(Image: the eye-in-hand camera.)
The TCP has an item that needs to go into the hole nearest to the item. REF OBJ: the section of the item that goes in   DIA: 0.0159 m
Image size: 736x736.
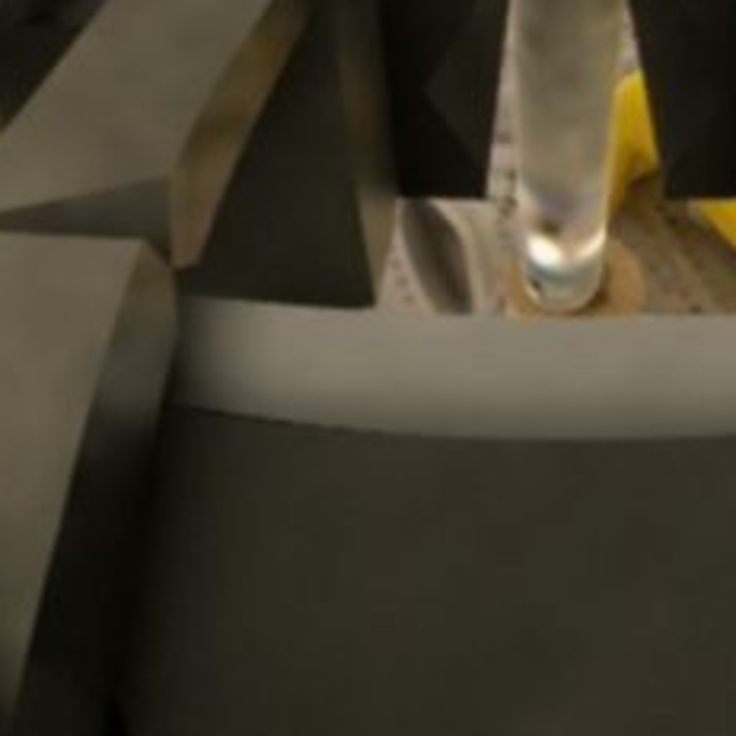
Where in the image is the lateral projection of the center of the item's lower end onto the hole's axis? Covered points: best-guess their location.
(575, 275)

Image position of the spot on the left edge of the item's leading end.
(528, 286)

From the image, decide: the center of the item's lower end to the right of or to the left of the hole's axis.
left

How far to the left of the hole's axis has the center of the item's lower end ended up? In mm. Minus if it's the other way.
2.9

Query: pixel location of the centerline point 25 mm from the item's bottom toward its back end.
(562, 210)

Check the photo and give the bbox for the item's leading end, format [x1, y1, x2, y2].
[528, 262, 592, 314]

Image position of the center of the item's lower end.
(560, 288)

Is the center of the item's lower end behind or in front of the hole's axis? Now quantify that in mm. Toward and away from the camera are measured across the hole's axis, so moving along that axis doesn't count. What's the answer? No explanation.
3.5 mm in front

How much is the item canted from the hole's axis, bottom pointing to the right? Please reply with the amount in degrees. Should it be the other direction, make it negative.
1

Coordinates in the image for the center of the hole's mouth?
(575, 280)

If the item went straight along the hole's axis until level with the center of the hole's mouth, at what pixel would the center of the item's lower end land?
(560, 293)
